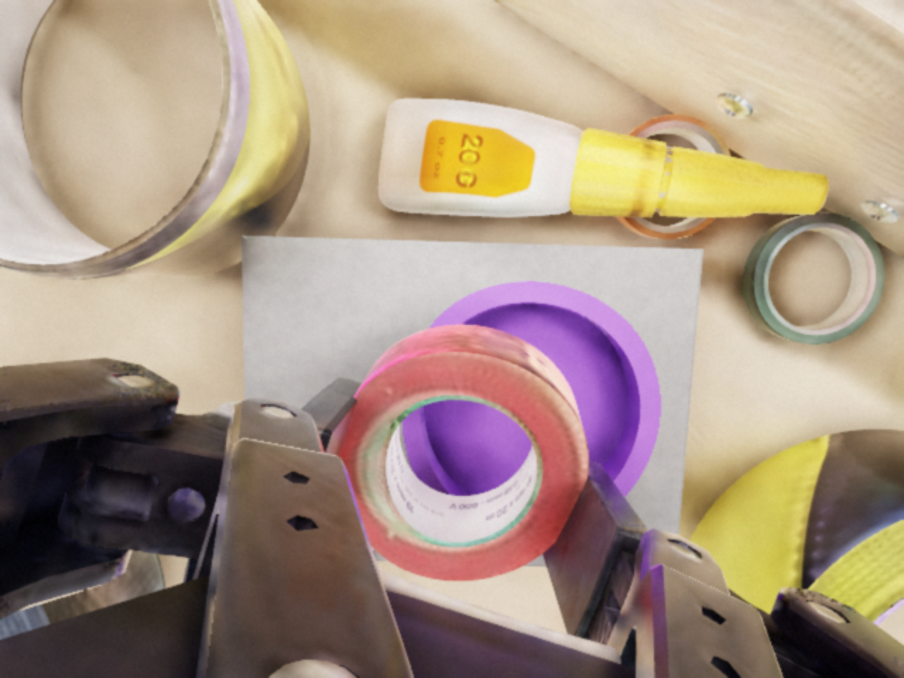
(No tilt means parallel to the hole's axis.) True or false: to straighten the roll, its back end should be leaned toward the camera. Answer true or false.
true
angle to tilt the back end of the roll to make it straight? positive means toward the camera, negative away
+10°
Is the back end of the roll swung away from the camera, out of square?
Yes
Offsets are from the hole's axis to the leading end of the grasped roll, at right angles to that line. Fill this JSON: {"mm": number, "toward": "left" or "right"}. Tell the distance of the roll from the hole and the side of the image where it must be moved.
{"mm": 15.4, "toward": "right"}
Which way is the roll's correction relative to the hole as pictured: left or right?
Right
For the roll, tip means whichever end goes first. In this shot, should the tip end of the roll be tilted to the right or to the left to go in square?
It should be tilted to the left.
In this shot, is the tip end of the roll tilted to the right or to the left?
It's tilted to the right.
